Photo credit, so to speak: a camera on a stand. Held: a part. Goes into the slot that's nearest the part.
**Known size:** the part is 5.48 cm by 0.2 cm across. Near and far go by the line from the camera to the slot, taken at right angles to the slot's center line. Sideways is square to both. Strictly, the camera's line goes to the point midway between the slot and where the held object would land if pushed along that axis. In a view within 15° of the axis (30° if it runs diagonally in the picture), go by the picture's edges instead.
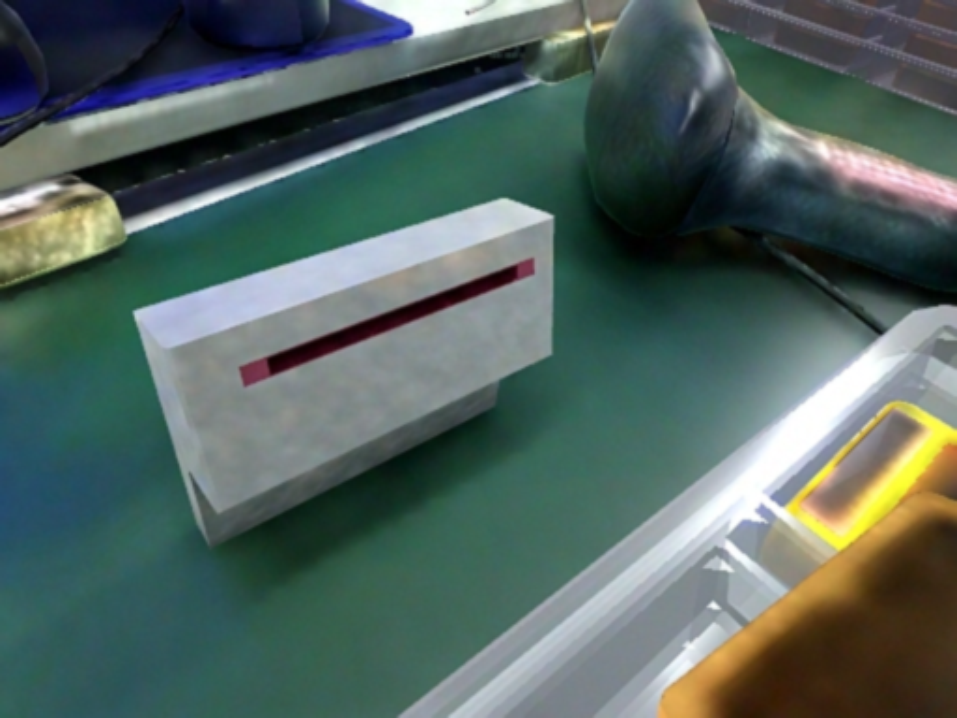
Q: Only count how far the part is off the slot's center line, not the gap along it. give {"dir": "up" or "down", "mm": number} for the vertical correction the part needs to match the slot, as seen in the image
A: {"dir": "up", "mm": 0.7}
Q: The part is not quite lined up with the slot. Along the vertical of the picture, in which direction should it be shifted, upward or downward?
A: Upward
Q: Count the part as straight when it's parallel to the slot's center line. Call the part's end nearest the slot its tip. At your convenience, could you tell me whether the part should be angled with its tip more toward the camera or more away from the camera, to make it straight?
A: Toward
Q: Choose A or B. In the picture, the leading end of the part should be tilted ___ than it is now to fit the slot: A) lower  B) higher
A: B
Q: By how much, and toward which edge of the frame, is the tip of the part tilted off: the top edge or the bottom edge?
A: 3.8° toward the bottom edge
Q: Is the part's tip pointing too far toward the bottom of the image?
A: Yes
